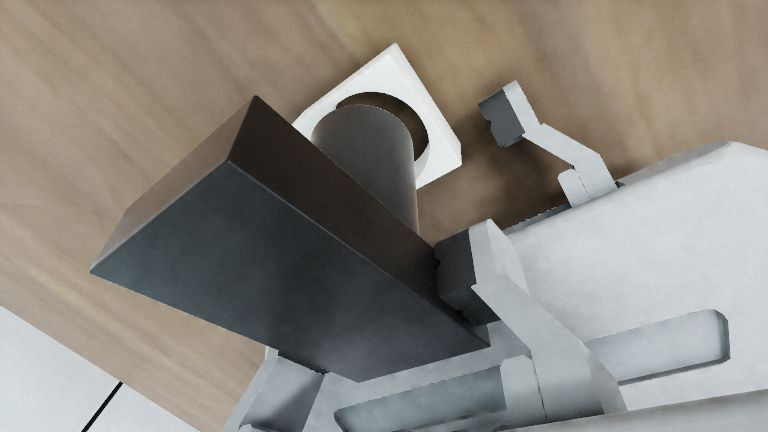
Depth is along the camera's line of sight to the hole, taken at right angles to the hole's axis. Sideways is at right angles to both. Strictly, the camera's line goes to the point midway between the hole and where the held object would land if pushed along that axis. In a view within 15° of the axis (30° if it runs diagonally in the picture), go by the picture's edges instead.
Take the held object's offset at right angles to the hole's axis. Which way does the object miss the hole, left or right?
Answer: left
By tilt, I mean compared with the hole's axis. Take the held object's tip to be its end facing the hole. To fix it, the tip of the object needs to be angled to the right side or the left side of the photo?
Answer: It needs to be angled to the right side.
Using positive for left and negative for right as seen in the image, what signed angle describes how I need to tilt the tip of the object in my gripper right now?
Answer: -12°
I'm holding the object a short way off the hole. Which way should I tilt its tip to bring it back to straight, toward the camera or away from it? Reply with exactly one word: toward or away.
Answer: away
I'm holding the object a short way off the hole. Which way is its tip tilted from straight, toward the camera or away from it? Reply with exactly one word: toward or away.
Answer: toward
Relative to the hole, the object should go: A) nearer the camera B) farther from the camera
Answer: B
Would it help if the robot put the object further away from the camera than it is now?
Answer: Yes
